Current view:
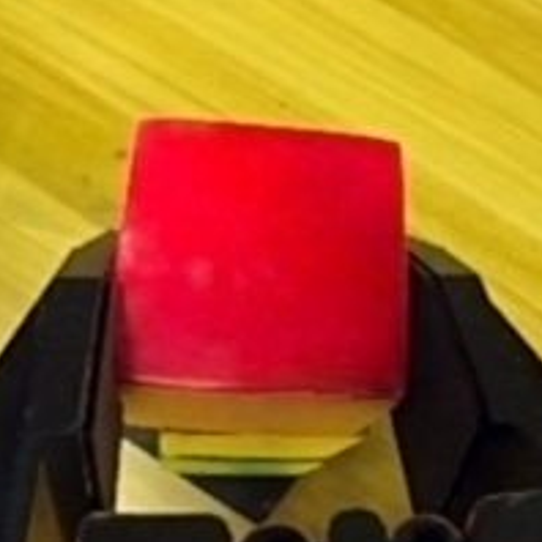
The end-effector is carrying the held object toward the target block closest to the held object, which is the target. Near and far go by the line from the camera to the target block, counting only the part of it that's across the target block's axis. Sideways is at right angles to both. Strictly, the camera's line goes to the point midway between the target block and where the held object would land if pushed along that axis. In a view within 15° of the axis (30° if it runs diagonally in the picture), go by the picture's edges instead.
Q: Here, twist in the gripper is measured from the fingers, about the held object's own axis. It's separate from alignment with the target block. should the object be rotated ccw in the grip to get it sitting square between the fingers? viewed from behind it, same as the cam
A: yes
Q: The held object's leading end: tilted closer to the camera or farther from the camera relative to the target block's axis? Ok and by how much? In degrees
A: Farther, 0.7 deg
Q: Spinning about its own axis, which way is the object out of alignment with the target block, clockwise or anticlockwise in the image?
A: It's out clockwise.
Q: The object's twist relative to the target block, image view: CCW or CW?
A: CW
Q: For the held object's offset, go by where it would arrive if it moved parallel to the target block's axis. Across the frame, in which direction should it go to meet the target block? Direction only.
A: right
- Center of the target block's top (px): (267, 335)
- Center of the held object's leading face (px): (243, 328)
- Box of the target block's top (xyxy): [159, 236, 373, 438]
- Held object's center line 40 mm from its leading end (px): (269, 250)
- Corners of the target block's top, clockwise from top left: (165, 236), (363, 242), (373, 438), (159, 437)
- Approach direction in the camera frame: [-0.04, 0.39, 0.92]
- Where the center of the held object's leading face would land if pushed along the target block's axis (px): (242, 330)
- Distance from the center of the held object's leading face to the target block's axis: 0.0047 m
